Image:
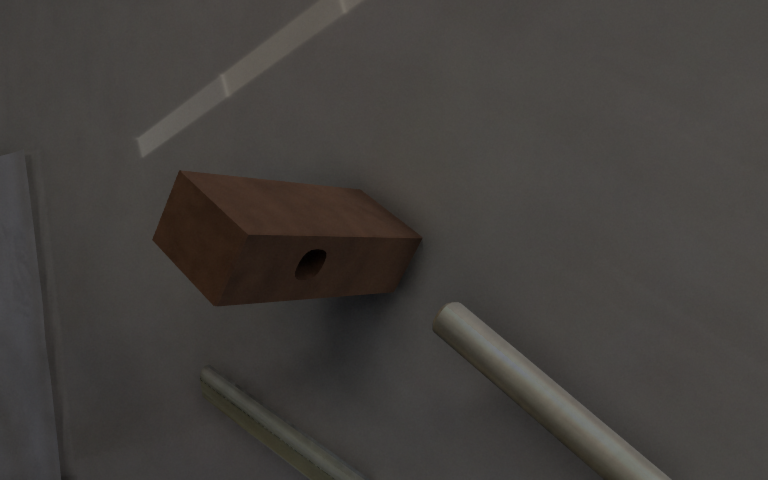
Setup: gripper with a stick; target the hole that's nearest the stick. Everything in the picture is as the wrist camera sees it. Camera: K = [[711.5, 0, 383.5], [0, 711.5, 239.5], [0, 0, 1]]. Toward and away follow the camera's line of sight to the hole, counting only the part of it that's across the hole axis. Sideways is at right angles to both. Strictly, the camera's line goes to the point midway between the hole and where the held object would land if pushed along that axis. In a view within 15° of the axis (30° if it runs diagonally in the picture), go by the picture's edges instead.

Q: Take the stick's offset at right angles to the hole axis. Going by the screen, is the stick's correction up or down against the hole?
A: The correction is down on the screen.
